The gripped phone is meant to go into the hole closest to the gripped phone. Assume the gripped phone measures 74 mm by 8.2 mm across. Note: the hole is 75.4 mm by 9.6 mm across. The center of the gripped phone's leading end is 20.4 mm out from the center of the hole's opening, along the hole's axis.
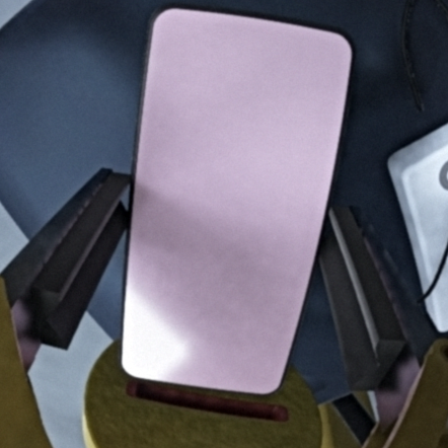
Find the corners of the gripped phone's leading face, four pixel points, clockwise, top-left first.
(129, 368), (269, 387), (271, 398), (126, 378)
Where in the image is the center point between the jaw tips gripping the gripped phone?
(228, 201)
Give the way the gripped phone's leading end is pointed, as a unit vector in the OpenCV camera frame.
[-0.13, 0.96, 0.26]
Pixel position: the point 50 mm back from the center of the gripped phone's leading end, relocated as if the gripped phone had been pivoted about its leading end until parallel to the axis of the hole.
(230, 306)
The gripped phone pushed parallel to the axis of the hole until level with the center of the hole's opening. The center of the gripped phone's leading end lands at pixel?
(189, 408)
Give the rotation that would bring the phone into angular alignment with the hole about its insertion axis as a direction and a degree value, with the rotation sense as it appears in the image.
anticlockwise 3 deg
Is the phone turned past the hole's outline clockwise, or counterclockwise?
clockwise
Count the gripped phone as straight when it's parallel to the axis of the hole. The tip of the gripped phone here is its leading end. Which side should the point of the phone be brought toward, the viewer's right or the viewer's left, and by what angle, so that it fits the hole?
The viewer's left, 10°
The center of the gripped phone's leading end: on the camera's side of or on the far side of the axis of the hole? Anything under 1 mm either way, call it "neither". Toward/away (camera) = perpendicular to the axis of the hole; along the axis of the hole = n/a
camera's side
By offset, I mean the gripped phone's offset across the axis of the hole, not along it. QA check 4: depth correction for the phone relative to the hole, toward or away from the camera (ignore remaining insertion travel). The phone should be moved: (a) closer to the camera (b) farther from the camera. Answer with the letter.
b
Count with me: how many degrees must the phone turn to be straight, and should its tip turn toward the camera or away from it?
9 degrees, away from the camera.
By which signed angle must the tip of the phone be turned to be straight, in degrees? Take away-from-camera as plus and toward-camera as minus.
+9°
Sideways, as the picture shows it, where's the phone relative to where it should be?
Too far left
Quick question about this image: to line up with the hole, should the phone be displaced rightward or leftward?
It should be displaced rightward.
